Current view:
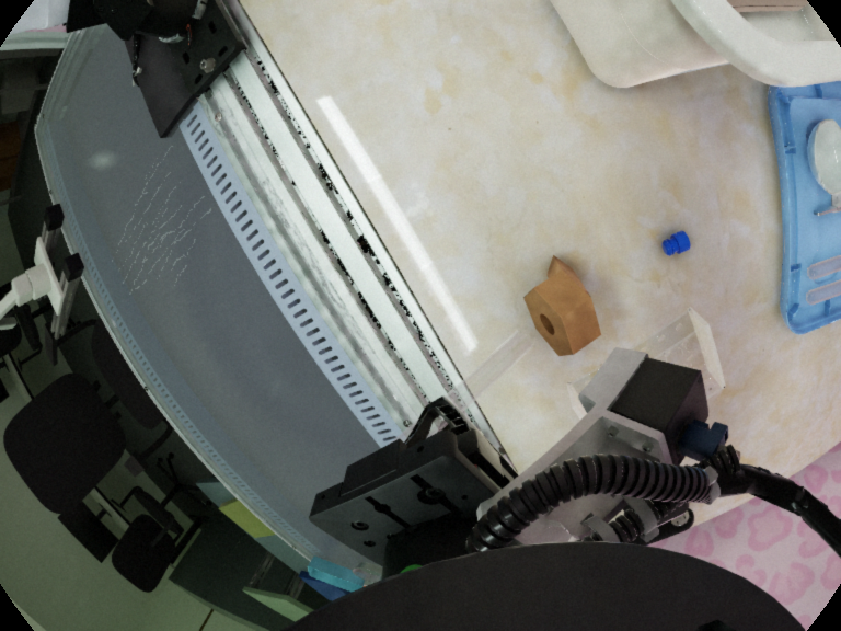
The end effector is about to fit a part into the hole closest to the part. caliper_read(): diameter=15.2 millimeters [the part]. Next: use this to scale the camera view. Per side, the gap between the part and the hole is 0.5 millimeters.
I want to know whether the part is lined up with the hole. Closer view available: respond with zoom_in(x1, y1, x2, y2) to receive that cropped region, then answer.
zoom_in(420, 250, 560, 390)
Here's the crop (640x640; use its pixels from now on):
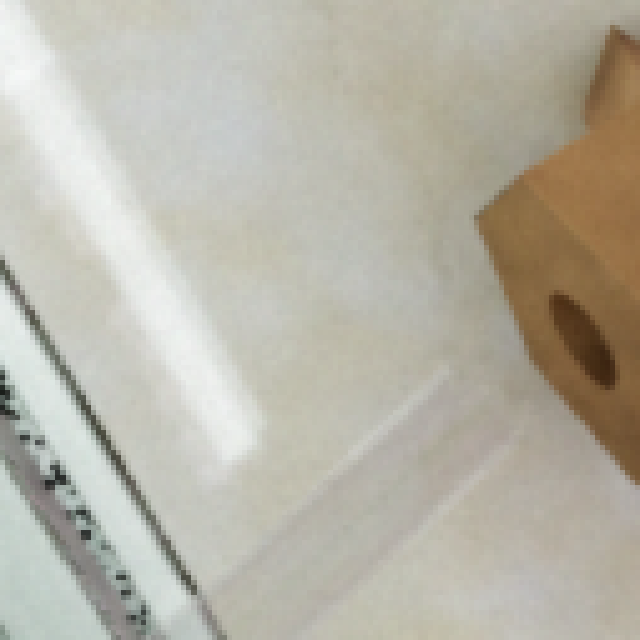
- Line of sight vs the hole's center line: 71°
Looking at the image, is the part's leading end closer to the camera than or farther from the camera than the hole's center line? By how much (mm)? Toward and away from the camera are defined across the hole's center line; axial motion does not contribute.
Unclear from this view: probably between 11.0 mm closer and 1.0 mm closer. I'd look again from closer, or from another side.
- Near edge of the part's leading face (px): (493, 397)
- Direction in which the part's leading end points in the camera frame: [0.75, -0.65, 0.08]
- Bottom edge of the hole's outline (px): (613, 388)
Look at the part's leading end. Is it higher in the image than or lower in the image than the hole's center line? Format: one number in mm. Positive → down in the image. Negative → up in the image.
-0.1
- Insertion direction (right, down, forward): [0.86, -0.50, 0.03]
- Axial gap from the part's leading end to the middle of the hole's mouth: 19.1 mm
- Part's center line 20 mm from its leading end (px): (377, 502)
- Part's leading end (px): (480, 405)
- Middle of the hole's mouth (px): (583, 340)
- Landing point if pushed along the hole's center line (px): (589, 335)
